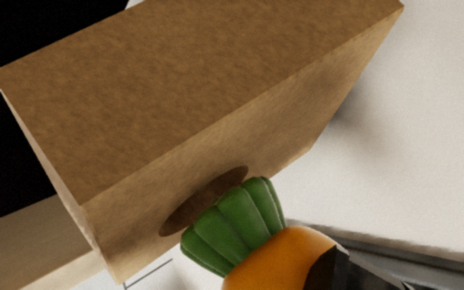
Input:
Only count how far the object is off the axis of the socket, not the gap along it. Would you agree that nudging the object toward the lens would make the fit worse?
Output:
Yes
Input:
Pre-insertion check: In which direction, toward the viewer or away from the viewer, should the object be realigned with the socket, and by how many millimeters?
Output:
Away from the viewer, 6.2 mm
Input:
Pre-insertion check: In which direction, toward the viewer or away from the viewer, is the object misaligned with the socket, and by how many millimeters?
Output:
Toward the viewer, 6.2 mm
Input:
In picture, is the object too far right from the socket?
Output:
Yes
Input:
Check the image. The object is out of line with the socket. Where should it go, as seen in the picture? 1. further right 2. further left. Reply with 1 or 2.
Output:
2
